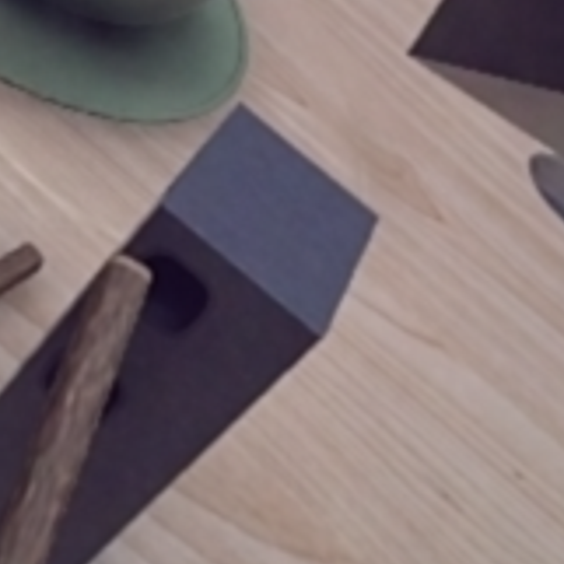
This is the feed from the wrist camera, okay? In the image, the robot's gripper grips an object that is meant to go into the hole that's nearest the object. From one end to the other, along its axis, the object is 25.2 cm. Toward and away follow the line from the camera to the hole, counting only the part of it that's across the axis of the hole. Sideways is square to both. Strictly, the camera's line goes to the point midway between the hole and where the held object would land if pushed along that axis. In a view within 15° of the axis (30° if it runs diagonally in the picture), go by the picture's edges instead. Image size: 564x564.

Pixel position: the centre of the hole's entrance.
[167, 293]
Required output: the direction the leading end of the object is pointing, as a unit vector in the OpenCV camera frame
[0.24, -0.57, 0.79]
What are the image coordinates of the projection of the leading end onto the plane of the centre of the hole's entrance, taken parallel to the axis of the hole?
[140, 254]
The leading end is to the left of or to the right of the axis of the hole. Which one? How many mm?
6.9 mm left
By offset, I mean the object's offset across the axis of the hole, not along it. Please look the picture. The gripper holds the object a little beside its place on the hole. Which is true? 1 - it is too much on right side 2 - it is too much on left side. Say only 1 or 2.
2
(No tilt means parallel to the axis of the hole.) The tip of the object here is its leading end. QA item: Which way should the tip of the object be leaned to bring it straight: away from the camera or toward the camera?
The tip should be leaned 8° away from the camera.
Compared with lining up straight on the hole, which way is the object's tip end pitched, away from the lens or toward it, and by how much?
Toward the lens, 8°
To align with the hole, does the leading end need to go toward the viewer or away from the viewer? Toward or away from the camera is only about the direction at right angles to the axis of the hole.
away
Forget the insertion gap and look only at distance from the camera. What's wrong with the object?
Too close to the camera.
